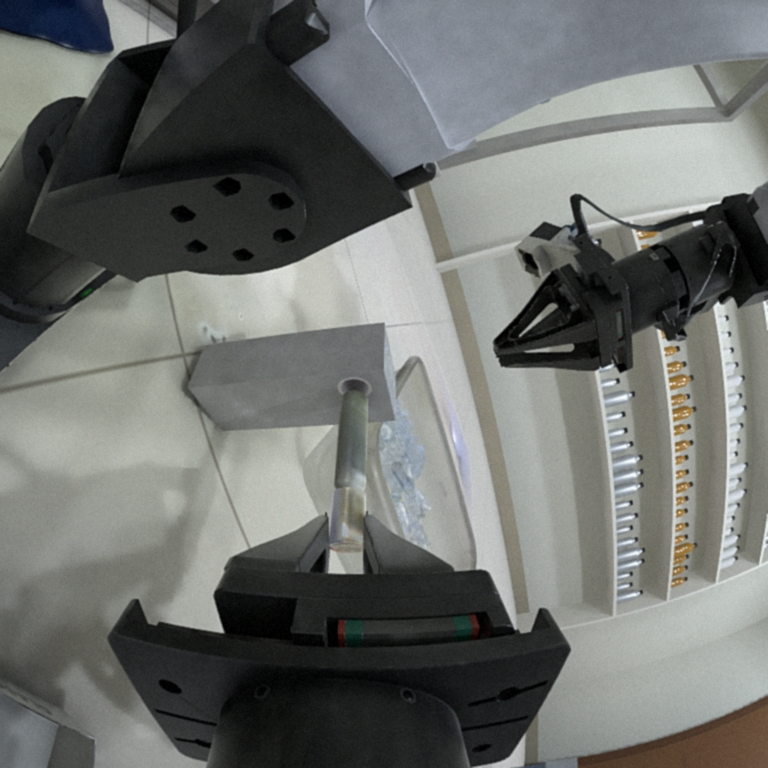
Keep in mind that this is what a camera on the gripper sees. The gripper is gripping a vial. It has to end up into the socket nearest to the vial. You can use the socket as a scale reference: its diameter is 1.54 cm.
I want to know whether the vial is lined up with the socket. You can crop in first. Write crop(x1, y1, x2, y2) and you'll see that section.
crop(290, 350, 420, 480)
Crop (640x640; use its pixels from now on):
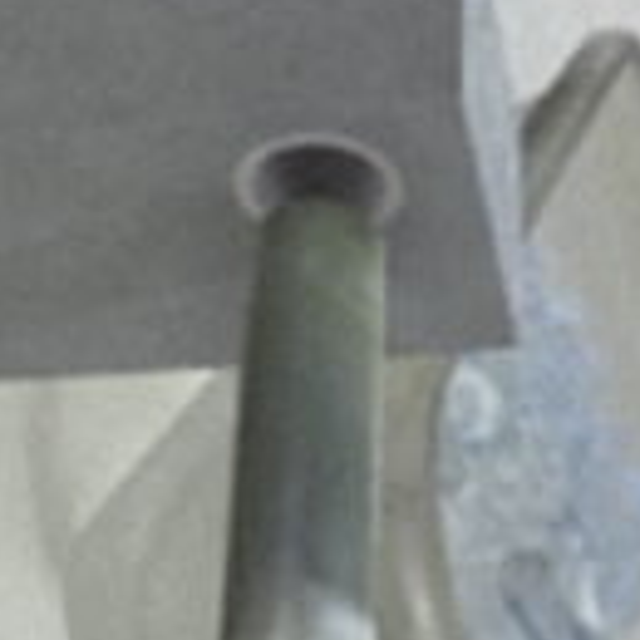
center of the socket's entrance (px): (318, 188)
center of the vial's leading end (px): (317, 236)
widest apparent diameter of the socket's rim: 140 px
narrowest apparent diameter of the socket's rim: 86 px
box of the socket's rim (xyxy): [248, 143, 388, 231]
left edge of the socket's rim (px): (248, 183)
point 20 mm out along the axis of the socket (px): (307, 340)
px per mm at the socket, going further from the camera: 5.7
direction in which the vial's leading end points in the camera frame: [0.00, -0.75, 0.66]
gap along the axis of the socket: 5 mm
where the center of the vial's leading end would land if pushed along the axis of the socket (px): (320, 200)
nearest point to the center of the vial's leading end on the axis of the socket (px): (316, 224)

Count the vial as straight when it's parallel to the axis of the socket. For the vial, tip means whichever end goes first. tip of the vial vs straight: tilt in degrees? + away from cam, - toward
+2°

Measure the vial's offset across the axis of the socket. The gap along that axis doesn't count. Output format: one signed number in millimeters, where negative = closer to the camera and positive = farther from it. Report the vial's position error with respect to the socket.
2
